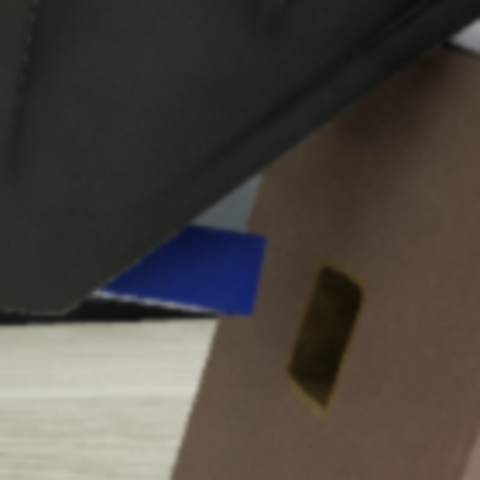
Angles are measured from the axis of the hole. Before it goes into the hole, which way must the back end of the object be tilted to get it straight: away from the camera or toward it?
The back end must be tilted 5° toward the camera.

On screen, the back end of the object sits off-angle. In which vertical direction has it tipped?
Down

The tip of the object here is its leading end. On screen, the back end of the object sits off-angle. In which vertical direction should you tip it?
Up

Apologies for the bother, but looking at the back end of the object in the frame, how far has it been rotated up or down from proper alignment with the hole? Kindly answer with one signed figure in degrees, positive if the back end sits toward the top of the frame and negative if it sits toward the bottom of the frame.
-3°

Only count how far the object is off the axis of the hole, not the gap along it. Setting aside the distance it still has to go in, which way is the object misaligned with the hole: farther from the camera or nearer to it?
Farther

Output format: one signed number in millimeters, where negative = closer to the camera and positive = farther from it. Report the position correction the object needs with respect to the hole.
-5

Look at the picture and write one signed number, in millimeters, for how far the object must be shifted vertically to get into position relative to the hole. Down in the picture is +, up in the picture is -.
+4 mm
